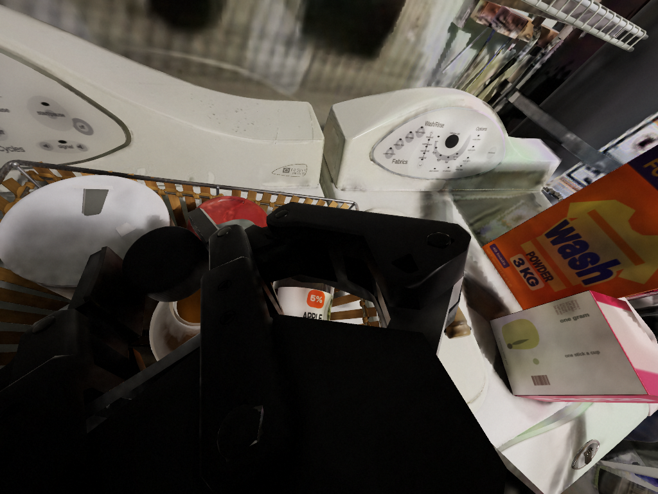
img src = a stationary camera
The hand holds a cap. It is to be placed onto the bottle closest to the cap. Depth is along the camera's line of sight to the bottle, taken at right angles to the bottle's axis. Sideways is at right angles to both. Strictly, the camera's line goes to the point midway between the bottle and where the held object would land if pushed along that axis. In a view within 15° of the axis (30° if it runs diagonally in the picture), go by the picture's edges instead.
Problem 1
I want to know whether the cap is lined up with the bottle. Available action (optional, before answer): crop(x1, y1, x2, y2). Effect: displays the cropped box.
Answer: crop(80, 200, 270, 390)
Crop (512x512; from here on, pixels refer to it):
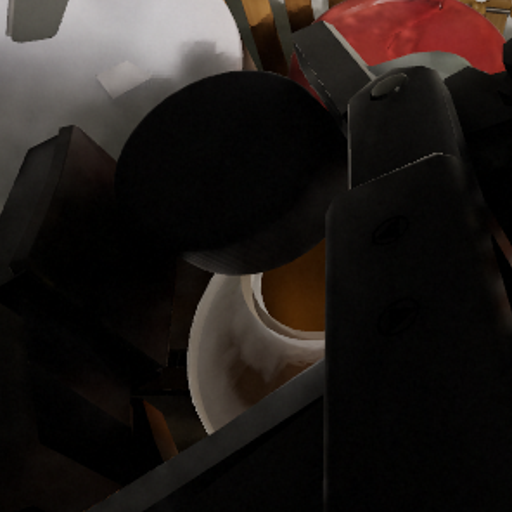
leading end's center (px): [266, 185]
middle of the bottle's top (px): [327, 260]
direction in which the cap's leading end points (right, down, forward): [-0.06, 0.48, 0.88]
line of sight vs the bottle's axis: 20 degrees
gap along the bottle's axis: 7.6 mm
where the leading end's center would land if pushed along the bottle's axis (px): [275, 203]
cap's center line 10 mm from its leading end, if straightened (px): [251, 159]
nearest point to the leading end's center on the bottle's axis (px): [320, 246]
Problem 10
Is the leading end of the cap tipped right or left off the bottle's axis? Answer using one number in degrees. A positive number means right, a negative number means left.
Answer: 13
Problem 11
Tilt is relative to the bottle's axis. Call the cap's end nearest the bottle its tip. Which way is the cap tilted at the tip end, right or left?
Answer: Right
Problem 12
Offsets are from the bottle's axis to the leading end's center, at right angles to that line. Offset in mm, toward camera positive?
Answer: -13.7 mm
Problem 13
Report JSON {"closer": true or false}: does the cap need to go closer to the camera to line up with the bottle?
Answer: {"closer": true}
